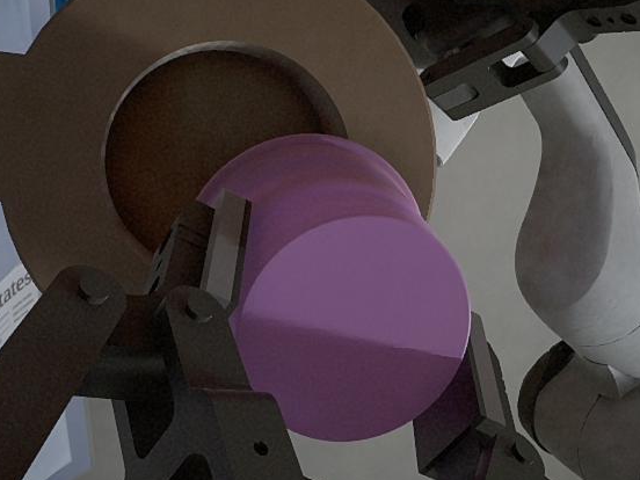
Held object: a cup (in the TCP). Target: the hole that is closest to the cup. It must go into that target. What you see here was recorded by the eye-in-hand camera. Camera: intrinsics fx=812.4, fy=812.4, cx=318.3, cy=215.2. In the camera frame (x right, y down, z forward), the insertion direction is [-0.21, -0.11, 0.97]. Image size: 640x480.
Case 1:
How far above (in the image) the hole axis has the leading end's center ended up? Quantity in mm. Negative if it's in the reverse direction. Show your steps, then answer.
Leading end at [304, 256], hole at [229, 168]
Gap along the axis ≈ 7.6 mm
Pushed straight in, it lands at [299, 251]
Its miss has a component of 84.8 px toward the bottom of the picture
Scale that way ≈ 3.58 px/mm
Offset = 84.8 / 3.58 = 23.7 mm
Answer: -23.7

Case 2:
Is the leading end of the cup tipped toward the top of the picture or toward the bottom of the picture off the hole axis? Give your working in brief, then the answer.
Leading end at [304, 256]
50 mm back along its center line: [352, 325]
If it were straight, that would be at [350, 294]
The difference has a component of 32.0 px toward the bottom of the picture
At about 4.58 px/mm, that's 32.0 / 4.58 = 7.0 mm
Its back end leans asin(7.0 / 50) = 8° that way, so its leading end points toward the top of the picture
Answer: Up

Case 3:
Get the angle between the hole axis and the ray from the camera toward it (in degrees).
7°

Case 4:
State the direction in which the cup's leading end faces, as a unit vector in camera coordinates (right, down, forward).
[-0.22, -0.25, 0.94]

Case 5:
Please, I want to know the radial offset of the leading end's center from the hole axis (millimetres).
30.5 mm
